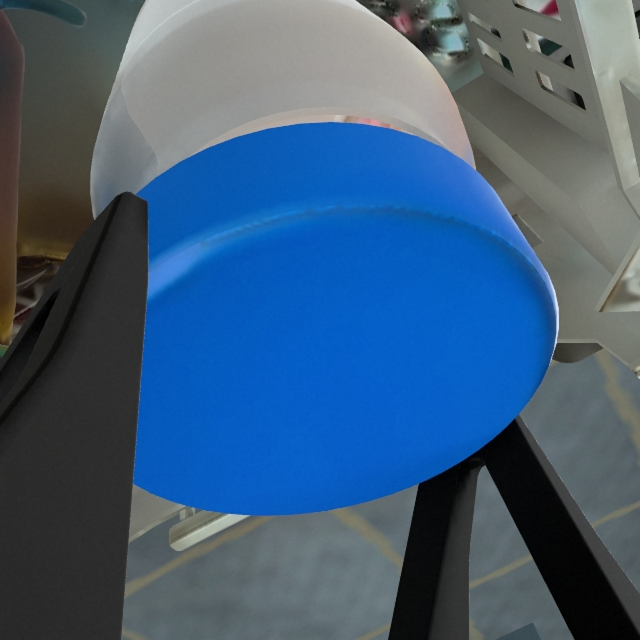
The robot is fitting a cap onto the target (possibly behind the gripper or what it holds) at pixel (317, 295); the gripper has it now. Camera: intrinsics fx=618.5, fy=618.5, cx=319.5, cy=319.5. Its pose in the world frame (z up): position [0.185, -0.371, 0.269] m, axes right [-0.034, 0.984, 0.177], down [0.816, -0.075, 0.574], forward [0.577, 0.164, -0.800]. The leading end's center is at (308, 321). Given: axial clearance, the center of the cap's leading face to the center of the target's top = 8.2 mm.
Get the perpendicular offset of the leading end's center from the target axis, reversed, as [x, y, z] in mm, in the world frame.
[0.0, 3.0, 0.0]
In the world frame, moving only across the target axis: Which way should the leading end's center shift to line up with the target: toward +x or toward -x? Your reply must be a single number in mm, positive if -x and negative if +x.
0.0
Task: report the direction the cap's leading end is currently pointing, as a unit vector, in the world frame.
[-0.18, 0.00, -0.98]
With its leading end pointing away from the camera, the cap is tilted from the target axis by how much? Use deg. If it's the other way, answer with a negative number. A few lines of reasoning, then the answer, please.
Leading end at (308, 321)
10 mm back along its center line: (318, 362)
If it were straight, that would be at (318, 355)
The difference has a component of 7.7 px further from the camera
At about 4.5 px/mm, that's 7.7 / 4.5 = 1.7 mm
Its rear end leans asin(1.7 / 10) = 10° that way, so its leading end points nearer to the camera
=> -10
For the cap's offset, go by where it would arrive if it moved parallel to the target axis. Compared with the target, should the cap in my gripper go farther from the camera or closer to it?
It should go farther from the camera.
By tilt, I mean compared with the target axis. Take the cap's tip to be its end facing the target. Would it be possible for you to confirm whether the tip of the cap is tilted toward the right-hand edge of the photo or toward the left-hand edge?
It is tilted toward the right-hand edge.
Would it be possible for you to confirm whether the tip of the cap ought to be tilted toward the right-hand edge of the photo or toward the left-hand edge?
It ought to be tilted toward the left-hand edge.
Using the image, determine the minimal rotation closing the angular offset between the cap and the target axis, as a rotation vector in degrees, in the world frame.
[0, -10, 0]
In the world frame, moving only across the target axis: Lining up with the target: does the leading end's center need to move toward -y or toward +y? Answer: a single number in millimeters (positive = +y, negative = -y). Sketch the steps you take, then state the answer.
Move to the right ≈ 2.9 mm, along [-0.27, 0.96, 0.00]
Move further from the camera ≈ 0.8 mm, along [0.96, 0.27, 0.00]
y: 2.9 × 0.96 + 0.8 × 0.27 = 3.0 mm
=> 3.0
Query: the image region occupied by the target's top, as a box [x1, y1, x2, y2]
[122, 108, 494, 430]
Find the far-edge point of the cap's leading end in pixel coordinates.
(345, 433)
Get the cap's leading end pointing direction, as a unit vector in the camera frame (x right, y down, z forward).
[-0.17, -0.71, 0.68]
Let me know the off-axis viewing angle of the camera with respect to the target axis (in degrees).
35 degrees
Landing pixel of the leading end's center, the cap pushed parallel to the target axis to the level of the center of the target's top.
(302, 296)
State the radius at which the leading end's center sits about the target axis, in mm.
3.0 mm
